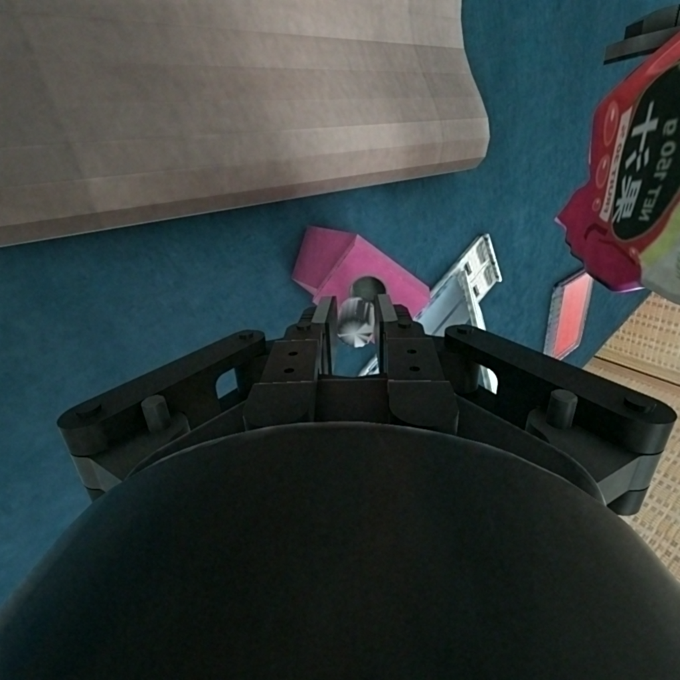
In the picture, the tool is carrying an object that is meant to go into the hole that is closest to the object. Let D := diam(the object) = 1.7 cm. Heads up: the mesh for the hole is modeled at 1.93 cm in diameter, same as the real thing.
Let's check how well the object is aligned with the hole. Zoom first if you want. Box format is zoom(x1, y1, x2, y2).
zoom(310, 230, 430, 350)
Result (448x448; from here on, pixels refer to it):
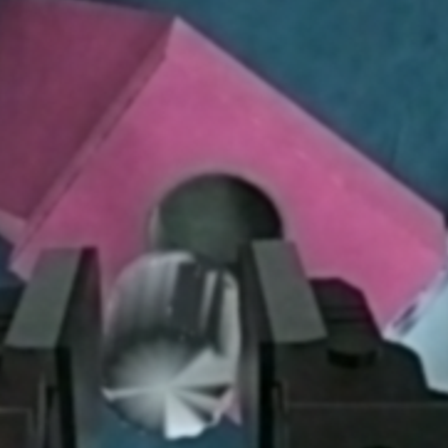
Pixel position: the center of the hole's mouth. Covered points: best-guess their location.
(216, 235)
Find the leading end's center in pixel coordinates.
(177, 309)
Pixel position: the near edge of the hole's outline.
(227, 173)
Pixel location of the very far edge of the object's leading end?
(168, 365)
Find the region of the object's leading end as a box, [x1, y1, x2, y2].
[110, 248, 245, 366]
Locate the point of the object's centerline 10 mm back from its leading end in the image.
(171, 350)
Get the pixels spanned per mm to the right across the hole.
7.0
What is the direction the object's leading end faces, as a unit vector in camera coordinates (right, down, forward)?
[0.12, -0.56, 0.82]
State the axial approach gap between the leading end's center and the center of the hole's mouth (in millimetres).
28
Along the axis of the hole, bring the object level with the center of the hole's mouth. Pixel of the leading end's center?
(195, 215)
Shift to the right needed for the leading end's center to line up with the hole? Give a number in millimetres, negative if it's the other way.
3
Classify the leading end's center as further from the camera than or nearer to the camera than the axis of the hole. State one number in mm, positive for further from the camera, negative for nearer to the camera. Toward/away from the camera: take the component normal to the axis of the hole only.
-3
